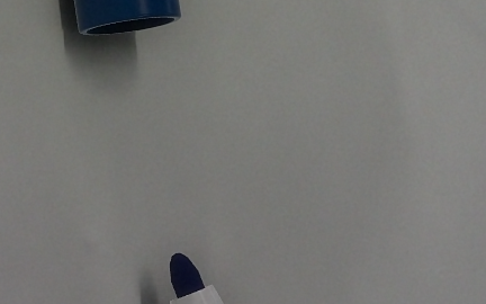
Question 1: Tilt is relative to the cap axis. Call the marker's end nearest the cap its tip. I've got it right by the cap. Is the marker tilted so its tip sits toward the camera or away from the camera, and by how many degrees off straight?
Tip away from the camera, 7°

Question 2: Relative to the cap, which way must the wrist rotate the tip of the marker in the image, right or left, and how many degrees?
Right, 13 degrees

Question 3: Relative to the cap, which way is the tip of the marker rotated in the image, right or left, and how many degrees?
Left, 13 degrees

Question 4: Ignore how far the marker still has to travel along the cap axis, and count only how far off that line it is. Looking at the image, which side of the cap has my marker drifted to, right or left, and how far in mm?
Right, 1.6 mm

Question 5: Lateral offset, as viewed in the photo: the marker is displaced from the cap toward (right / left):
Right
